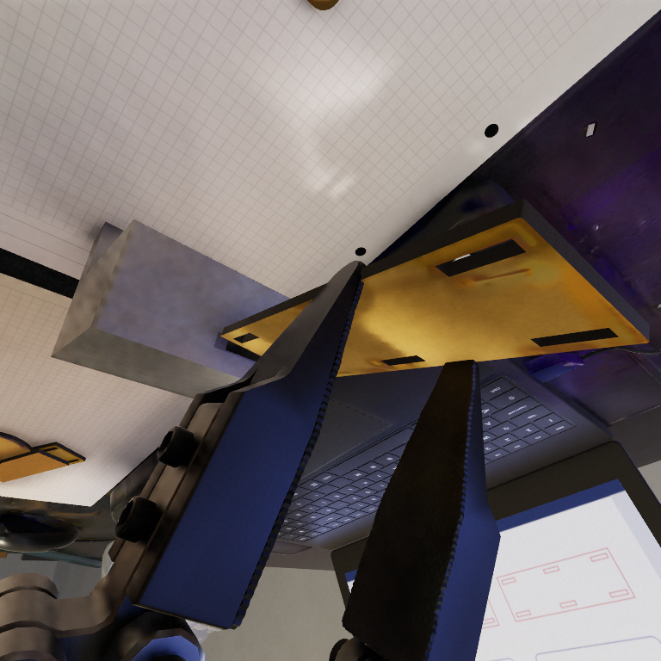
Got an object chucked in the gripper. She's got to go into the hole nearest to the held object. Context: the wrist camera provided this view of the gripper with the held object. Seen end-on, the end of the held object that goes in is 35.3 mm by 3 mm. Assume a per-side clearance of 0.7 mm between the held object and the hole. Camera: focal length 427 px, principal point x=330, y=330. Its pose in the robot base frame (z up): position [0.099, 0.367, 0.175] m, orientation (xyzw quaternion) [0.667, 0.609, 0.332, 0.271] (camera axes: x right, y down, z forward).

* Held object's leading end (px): x=268, y=355
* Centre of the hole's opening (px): x=273, y=361
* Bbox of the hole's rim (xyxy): [225, 337, 313, 382]
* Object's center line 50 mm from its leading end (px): x=361, y=333
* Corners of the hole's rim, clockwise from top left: x=229, y=337, x=313, y=371, x=311, y=382, x=225, y=349
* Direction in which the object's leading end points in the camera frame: [-0.56, 0.15, 0.81]
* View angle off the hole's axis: 34°
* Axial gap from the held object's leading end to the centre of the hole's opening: 5.7 mm
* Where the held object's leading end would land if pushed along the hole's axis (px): x=259, y=357
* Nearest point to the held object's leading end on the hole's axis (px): x=282, y=359
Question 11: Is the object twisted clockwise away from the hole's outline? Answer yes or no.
Yes
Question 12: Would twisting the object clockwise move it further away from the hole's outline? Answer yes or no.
Yes
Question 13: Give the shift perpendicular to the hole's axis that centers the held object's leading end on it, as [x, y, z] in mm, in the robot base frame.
[3.8, 4.1, -0.4]
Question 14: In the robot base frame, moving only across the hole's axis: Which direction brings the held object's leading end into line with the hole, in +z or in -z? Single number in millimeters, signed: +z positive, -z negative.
-0.4
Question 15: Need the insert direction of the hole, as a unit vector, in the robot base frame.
[0.65, -0.64, -0.41]
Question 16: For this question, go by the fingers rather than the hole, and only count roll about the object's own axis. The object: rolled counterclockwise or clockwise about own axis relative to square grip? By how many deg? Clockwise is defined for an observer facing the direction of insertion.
Counterclockwise, 5°
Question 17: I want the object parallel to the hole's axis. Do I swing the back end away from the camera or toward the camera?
Away
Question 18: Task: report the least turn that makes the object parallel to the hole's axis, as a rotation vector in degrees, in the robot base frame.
[-4, -1, -5]
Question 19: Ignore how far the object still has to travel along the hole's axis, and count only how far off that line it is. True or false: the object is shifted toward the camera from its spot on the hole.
True
